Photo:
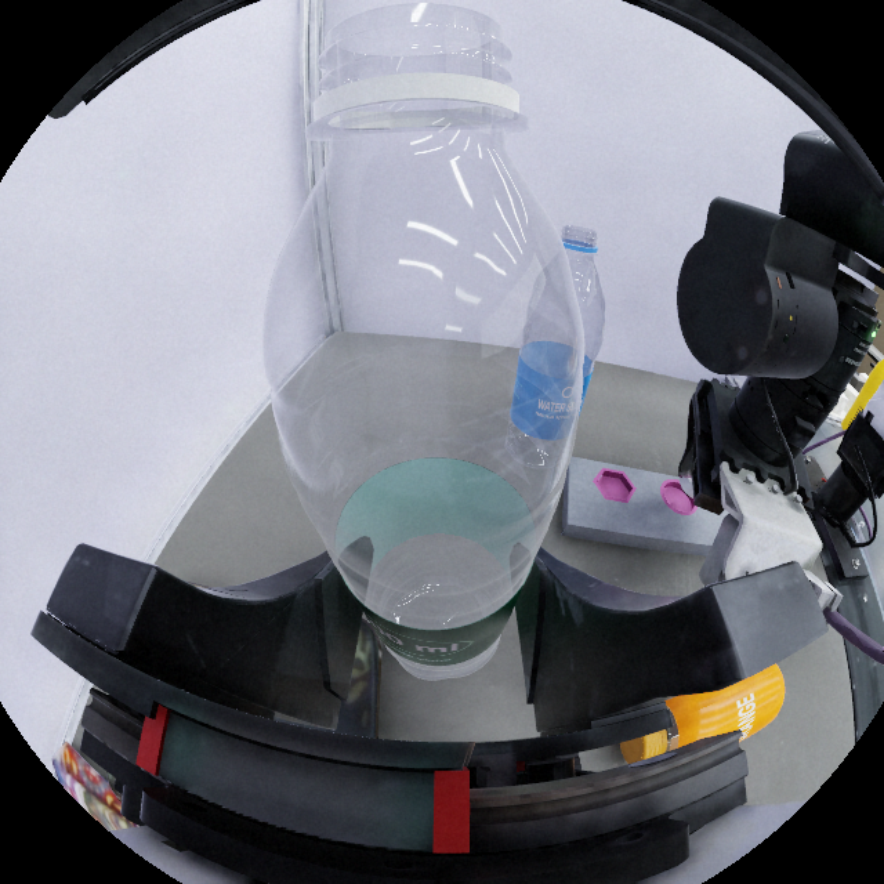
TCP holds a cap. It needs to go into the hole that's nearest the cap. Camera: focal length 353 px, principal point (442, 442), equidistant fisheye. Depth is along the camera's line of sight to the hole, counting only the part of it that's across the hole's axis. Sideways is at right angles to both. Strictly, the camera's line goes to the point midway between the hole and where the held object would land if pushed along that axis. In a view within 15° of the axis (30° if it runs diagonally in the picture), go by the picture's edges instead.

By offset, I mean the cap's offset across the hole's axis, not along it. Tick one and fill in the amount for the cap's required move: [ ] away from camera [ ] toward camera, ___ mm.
Away from camera, 8.6 mm
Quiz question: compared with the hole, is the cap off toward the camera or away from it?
Toward it
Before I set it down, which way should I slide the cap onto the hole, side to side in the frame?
Left
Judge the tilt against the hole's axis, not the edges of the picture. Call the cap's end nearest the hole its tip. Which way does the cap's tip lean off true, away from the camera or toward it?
Away
